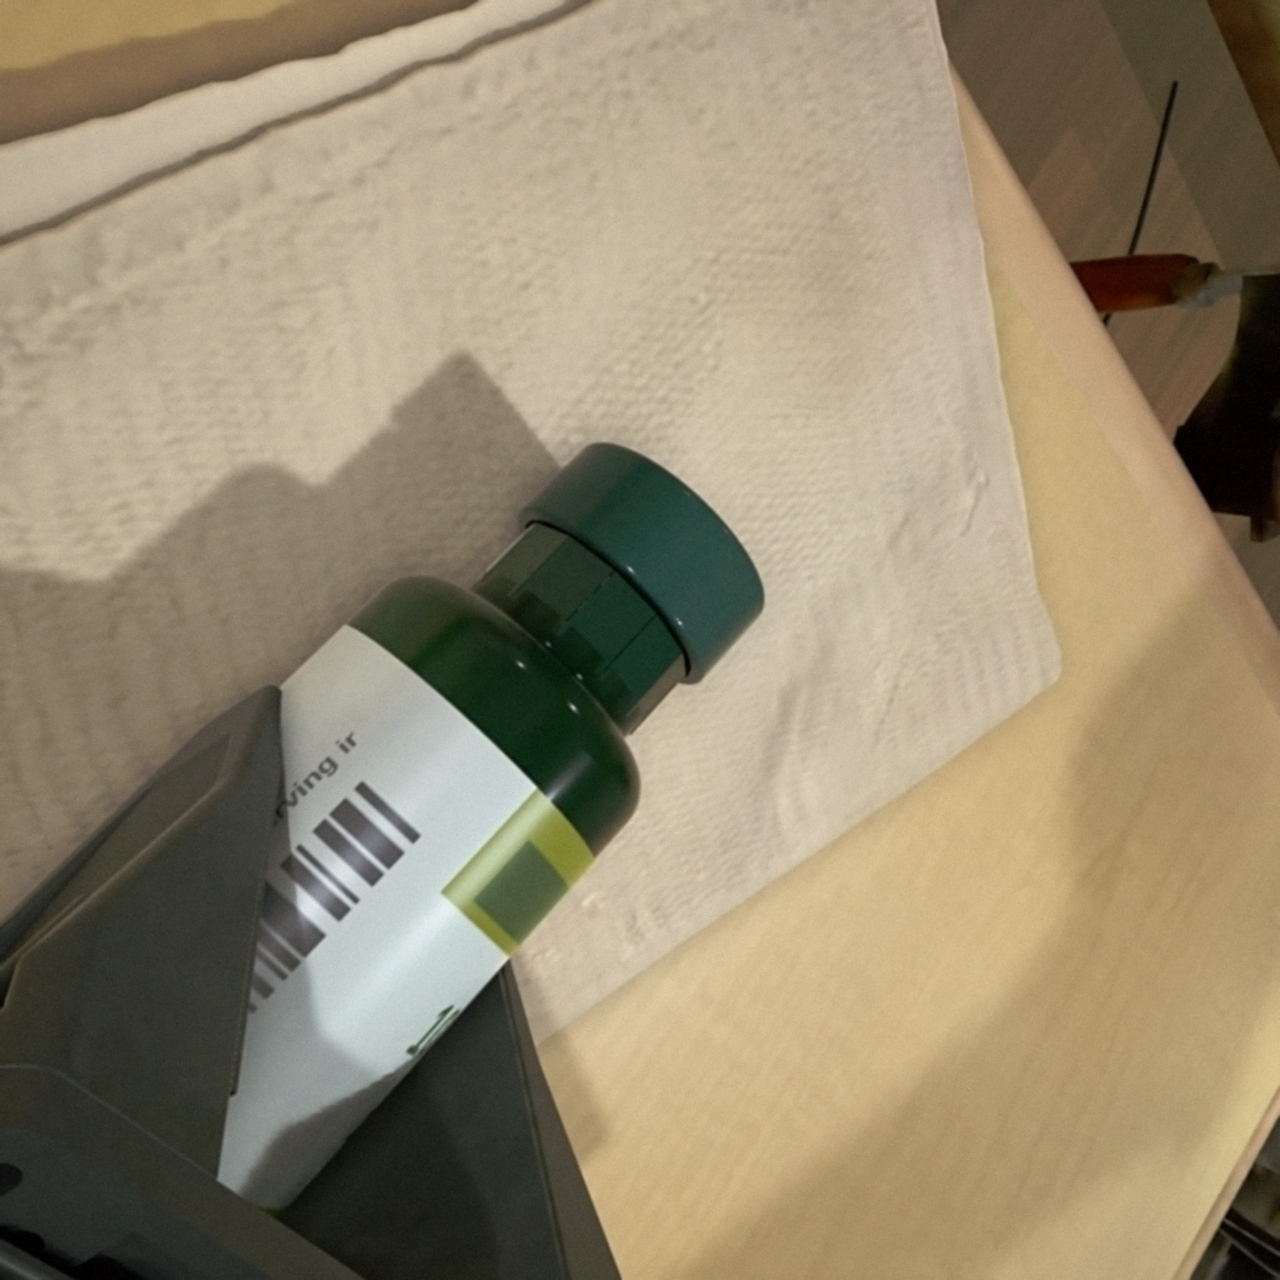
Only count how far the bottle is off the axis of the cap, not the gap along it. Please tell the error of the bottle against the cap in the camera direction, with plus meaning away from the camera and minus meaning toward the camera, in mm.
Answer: -2.3 mm
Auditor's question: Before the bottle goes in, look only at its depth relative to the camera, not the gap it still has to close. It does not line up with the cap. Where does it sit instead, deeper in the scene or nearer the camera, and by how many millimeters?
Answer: Nearer the camera, 2.3 mm
